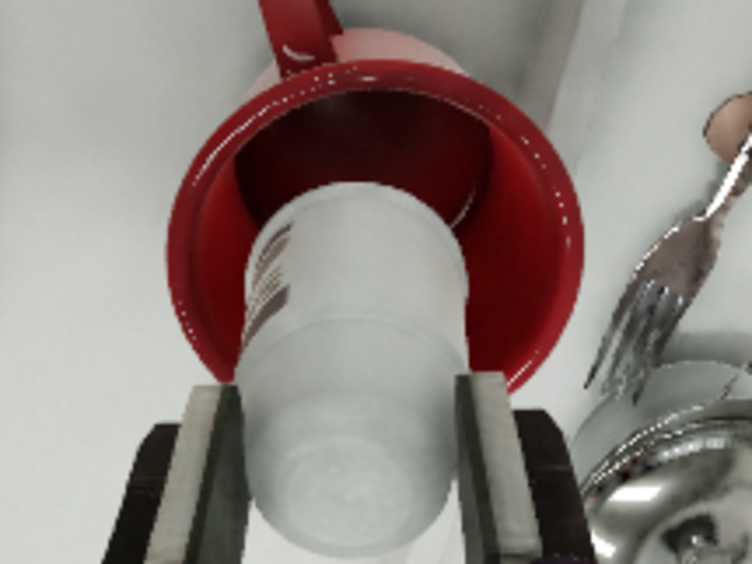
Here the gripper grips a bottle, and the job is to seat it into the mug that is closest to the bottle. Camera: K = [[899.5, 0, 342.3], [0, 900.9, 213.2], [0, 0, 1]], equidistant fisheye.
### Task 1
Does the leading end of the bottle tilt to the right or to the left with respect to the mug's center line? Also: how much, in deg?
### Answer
Right, 1 deg
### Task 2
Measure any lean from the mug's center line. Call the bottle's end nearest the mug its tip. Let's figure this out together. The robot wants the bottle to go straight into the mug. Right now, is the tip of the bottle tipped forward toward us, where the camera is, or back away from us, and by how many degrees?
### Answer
Back away from us, 2 degrees.
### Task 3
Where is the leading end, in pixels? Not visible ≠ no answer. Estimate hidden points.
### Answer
(356, 286)
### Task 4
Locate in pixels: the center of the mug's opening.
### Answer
(378, 274)
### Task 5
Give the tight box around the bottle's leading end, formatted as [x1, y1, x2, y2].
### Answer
[246, 181, 465, 381]
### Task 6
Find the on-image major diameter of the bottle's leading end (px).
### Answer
220 px
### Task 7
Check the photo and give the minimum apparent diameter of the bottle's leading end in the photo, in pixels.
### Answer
199 px
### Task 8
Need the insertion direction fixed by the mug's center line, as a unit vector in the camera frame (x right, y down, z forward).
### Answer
[0.01, -0.37, 0.93]
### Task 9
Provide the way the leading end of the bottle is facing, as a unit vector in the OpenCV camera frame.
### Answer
[0.03, -0.34, 0.94]
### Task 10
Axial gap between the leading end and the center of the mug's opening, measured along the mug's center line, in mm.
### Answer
7 mm
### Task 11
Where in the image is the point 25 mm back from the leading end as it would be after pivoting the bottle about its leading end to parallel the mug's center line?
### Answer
(356, 347)
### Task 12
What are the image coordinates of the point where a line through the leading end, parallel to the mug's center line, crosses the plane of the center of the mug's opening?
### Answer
(356, 273)
